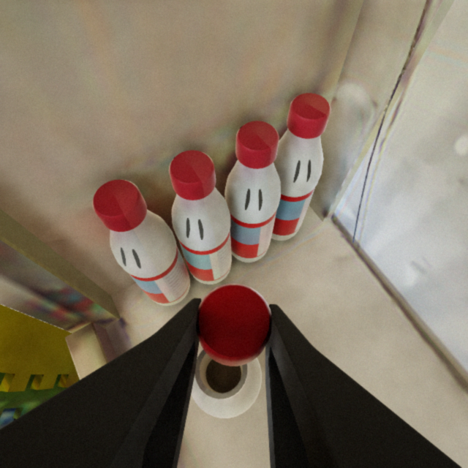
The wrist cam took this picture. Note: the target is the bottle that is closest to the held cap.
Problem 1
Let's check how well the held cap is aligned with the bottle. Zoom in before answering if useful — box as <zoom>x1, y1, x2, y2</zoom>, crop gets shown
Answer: <zoom>120, 260, 290, 430</zoom>
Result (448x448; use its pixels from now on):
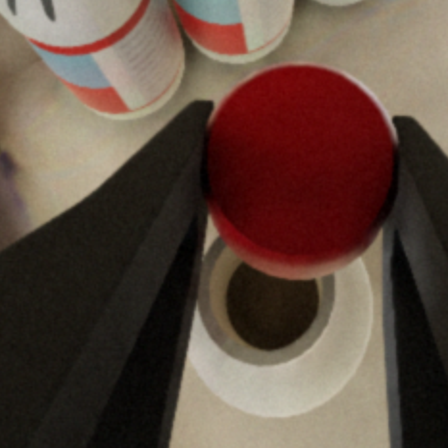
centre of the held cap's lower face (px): [298, 179]
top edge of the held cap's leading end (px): [298, 87]
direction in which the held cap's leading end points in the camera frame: [-0.02, 0.45, 0.89]

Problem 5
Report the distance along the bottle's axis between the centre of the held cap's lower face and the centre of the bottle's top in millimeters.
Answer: Can't tell exactly from nearly end-on: about 11 to 26 mm. A look from the side would settle it.

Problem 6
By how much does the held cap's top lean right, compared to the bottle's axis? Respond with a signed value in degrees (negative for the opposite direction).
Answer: 1.1

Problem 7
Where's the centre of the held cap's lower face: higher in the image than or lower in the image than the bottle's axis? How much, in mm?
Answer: higher, 12.0 mm

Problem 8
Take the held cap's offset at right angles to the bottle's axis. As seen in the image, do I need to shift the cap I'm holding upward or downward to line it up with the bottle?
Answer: downward
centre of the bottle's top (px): [265, 287]
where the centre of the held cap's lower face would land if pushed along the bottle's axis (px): [299, 205]
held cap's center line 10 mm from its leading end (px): [299, 163]
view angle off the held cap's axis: 10.4°
